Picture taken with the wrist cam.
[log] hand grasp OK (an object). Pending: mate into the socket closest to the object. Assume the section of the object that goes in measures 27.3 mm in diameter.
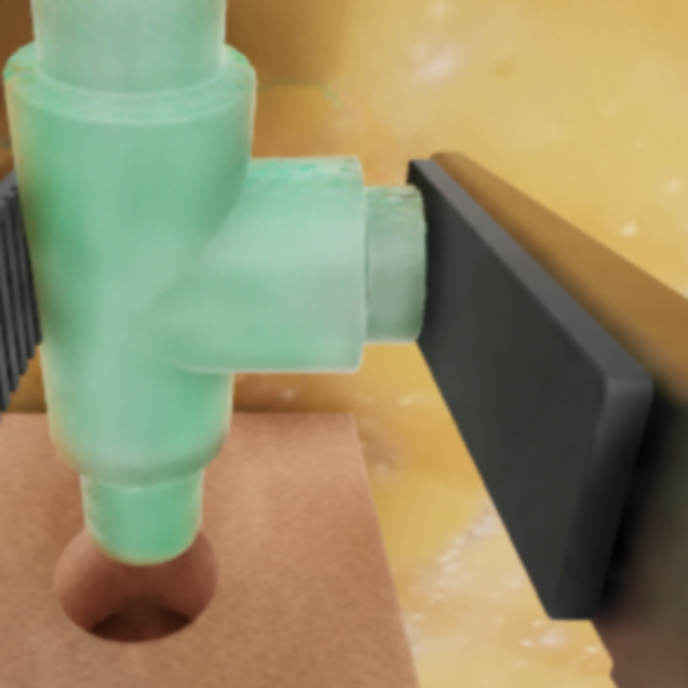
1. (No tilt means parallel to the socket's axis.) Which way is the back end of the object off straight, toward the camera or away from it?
Toward the camera, by 6°.

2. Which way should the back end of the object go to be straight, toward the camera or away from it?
Away from the camera, by 6°.

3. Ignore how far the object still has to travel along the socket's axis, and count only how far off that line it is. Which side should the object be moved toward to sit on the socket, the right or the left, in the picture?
left

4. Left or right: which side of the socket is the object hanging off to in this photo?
right
